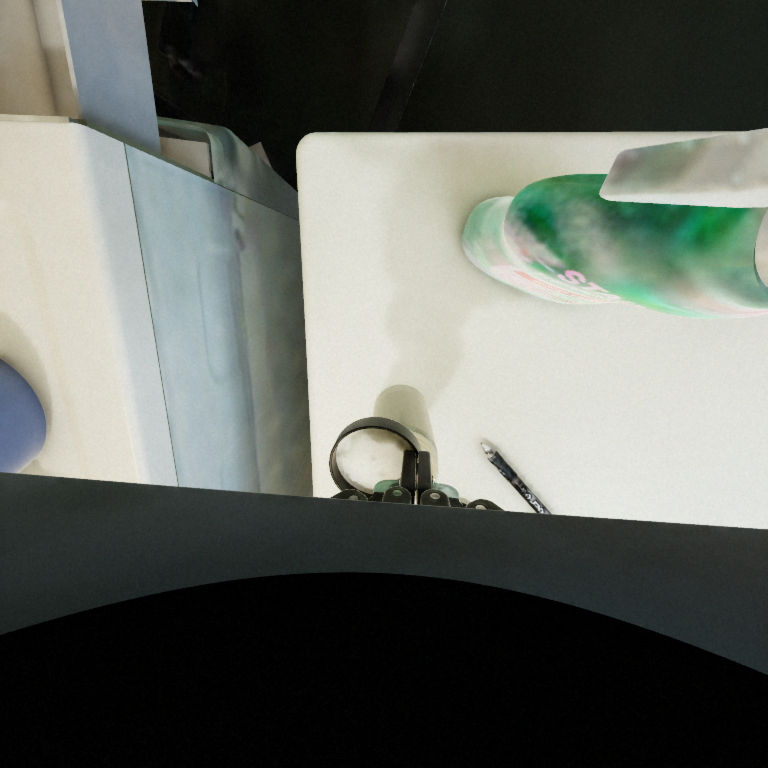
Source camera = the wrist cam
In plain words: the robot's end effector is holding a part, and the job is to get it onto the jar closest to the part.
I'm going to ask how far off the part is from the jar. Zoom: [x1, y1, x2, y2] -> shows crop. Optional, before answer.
[270, 320, 510, 560]
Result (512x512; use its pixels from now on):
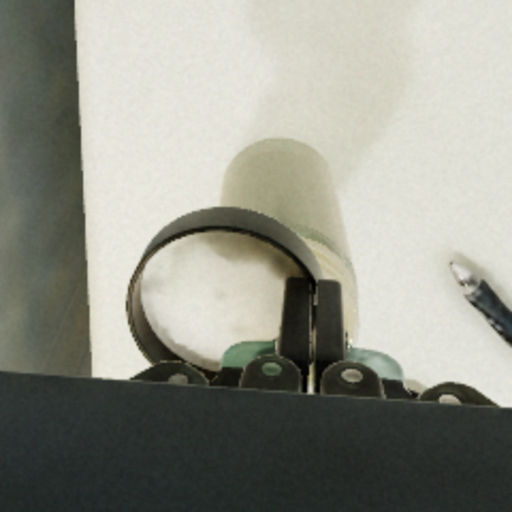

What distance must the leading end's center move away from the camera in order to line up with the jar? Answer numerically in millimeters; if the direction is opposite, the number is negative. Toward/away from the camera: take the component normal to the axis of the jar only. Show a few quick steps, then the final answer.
Leading end at (230, 291), jar at (283, 328)
Gap along the axis ≈ 7.6 mm
Pushed straight on, it lands at (231, 277)
Its miss has a component of 50.2 px nearer to the camera
Scale that way ≈ 3.12 px/mm
Offset = 50.2 / 3.12 = 16.1 mm
So: 16.1

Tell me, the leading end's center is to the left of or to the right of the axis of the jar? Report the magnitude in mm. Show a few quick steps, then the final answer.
Leading end at (230, 291), jar at (283, 328)
Gap along the axis ≈ 7.6 mm
Pushed straight on, it lands at (231, 277)
Its miss has a component of 51.9 px to the left
Scale that way ≈ 3.54 px/mm
Offset = 51.9 / 3.54 = 14.7 mm
So: Left, 14.7 mm

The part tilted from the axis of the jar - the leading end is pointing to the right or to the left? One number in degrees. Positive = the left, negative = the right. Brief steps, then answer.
Leading end at (230, 291)
10 mm back along its center line: (226, 310)
If it were straight, that would be at (229, 310)
The difference has a component of 3.1 px to the left
At about 3.86 px/mm, that's 3.1 / 3.86 = 0.8 mm
Its tail end leans asin(0.8 / 10) = 5° that way, so its leading end points to the right
So: -5
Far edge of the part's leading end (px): (230, 372)
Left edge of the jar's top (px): (206, 327)
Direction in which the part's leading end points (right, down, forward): [0.11, -0.31, 0.94]
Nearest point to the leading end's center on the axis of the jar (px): (283, 343)
